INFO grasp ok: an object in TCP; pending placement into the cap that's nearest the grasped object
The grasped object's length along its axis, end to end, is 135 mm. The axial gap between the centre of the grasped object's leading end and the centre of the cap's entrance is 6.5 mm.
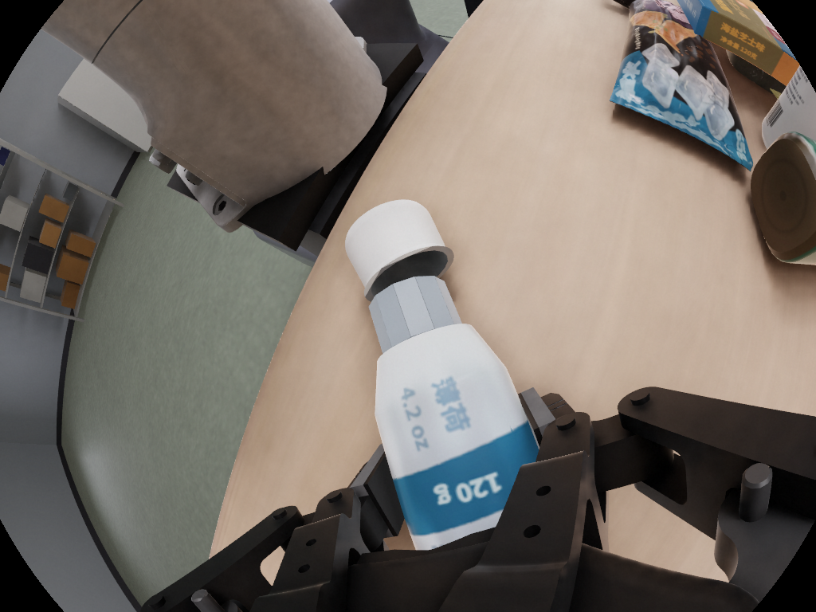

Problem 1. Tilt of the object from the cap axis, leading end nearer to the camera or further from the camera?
Further
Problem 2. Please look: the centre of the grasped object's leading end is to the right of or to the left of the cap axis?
Left
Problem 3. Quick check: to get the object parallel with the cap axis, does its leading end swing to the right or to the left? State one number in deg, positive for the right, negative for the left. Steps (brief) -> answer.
Leading end at [407, 297]
50 mm back along its center line: [450, 417]
If it were straight, that would be at [463, 411]
The difference has a component of 13.4 px to the left
At about 2.74 px/mm, that's 13.4 / 2.74 = 4.9 mm
Its tail end leans asin(4.9 / 50) = 6° that way, so its leading end points to the right
Answer: -6
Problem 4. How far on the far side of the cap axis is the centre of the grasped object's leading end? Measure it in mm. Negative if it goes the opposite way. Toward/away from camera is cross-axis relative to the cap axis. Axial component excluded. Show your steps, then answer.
Leading end at [407, 297], cap at [410, 276]
Gap along the axis ≈ 6.5 mm
Pushed straight in, it lands at [401, 284]
Its miss has a component of 3.1 px further from the camera
Scale that way ≈ 0.97 px/mm
Offset = 3.1 / 0.97 = 3.2 mm
Answer: 3.2
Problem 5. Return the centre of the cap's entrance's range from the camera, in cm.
12.8 cm
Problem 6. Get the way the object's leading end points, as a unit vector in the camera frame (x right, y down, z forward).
[-0.31, -0.86, 0.41]
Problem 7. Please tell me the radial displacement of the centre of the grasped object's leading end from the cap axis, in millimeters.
5.7
